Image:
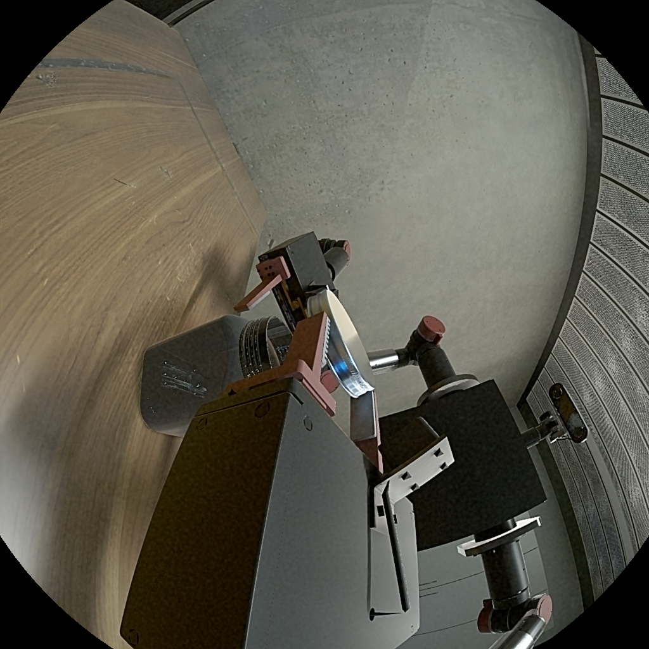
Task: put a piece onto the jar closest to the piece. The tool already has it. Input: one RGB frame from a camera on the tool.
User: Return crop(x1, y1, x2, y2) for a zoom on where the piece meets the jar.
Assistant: crop(200, 280, 400, 480)
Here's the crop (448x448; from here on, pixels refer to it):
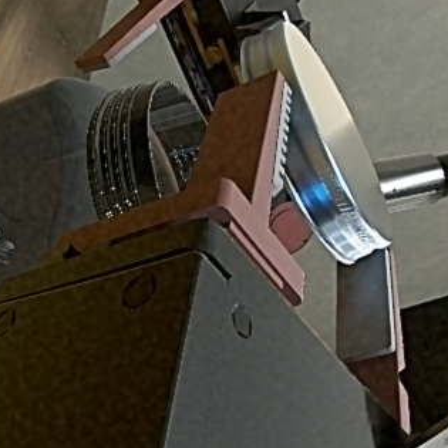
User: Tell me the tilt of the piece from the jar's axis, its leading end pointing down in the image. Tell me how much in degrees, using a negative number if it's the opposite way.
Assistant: 8
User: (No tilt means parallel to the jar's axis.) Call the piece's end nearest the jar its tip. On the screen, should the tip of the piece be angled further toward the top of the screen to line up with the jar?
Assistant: Yes
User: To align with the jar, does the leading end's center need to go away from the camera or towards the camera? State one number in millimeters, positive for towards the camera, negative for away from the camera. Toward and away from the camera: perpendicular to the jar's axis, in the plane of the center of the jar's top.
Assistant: 0
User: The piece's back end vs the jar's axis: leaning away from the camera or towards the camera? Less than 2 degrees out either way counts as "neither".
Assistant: Towards
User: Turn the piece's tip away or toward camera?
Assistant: toward
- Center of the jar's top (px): (198, 181)
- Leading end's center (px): (301, 151)
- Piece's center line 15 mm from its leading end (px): (341, 132)
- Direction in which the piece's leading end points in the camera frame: [-0.88, 0.43, 0.21]
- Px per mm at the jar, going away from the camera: 0.9
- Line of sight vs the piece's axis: 78 degrees
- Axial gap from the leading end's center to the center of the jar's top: 38 mm
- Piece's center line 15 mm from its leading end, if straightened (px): (343, 138)
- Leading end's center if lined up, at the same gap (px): (301, 150)
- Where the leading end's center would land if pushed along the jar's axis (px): (198, 182)
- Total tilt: 9 degrees
